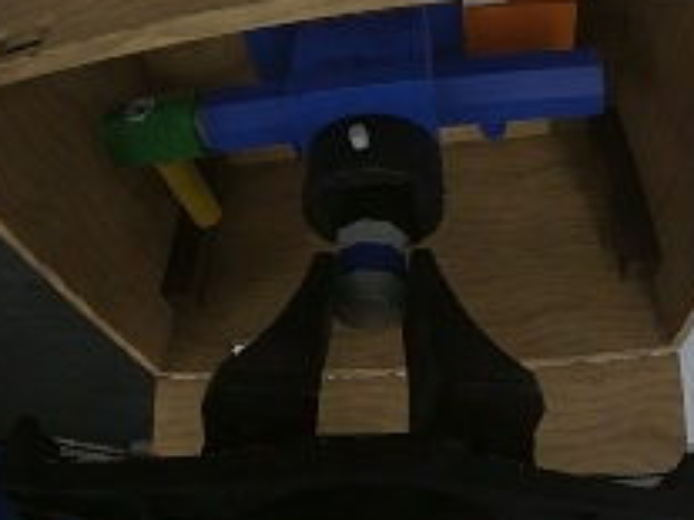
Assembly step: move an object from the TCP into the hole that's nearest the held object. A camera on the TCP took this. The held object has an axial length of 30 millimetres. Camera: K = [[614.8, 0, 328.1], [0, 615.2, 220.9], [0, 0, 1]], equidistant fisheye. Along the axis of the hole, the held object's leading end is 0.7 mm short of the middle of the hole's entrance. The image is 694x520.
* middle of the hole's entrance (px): (372, 215)
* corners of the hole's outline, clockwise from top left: (317, 189), (411, 181), (422, 238), (338, 245)
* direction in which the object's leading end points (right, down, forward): [0.06, -0.81, 0.59]
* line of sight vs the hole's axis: 54°
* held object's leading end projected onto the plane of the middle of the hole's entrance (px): (371, 234)
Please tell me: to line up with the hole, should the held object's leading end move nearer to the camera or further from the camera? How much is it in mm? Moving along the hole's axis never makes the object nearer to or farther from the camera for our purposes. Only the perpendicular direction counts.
10.5 mm nearer
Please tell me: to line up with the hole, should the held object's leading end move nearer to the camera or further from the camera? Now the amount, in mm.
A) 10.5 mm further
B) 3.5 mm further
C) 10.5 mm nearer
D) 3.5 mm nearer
C
